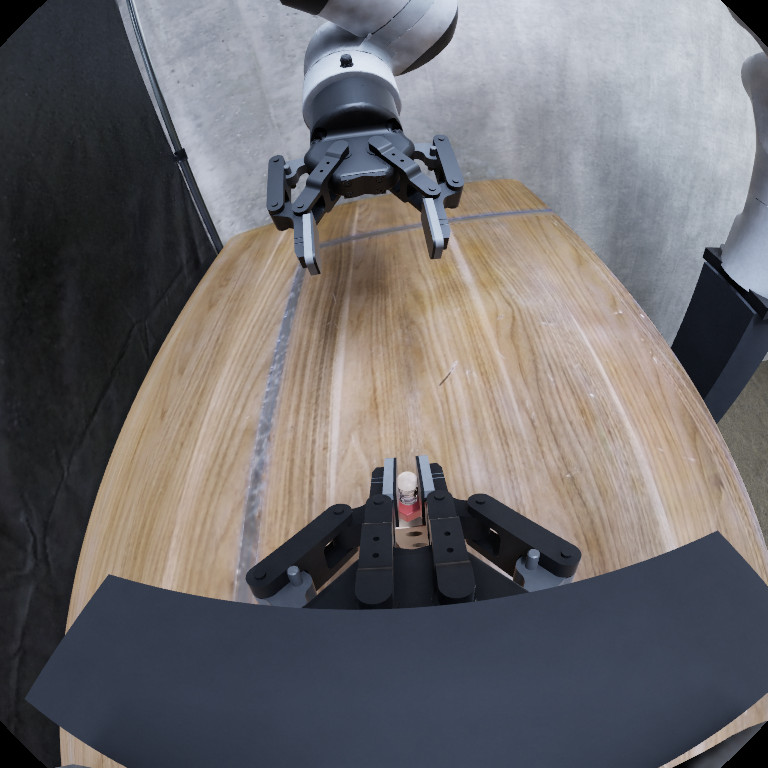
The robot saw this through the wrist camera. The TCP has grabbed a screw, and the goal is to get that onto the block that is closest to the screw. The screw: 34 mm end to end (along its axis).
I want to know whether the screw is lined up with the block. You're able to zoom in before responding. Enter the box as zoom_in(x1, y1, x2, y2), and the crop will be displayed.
zoom_in(360, 440, 460, 540)
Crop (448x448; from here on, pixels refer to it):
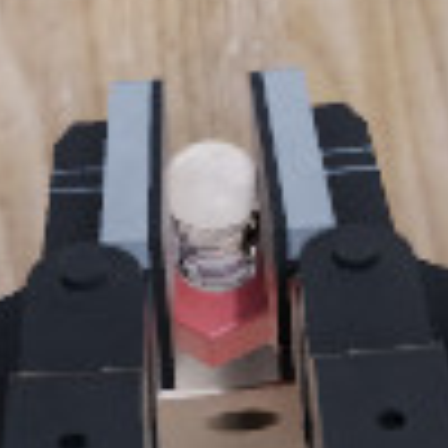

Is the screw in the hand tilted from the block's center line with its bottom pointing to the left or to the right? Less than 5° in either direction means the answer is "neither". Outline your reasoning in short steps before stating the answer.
Bottom at (218, 286)
30 mm back along its center line: (212, 194)
If it were straight, that would be at (183, 200)
The difference has a component of 28.8 px to the right
At about 8.12 px/mm, that's 28.8 / 8.12 = 3.5 mm
Its back end leans asin(3.5 / 30) = 7° that way, so its bottom points to the left
=> left

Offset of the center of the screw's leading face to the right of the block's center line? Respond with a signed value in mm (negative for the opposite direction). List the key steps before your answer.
Bottom at (218, 286), block at (220, 293)
Gap along the axis ≈ 4.0 mm
Pushed straight on, it lands at (222, 295)
Its miss has a component of 0.6 px to the right
Scale that way ≈ 7.06 px/mm
Offset = 0.6 / 7.06 = 0.1 mm
=> 0.1
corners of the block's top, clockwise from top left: (113, 211), (315, 185), (335, 378), (120, 402)
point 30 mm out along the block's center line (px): (186, 210)
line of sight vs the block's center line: 22°
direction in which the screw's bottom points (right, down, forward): [0.08, 0.67, 0.74]
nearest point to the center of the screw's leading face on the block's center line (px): (216, 283)
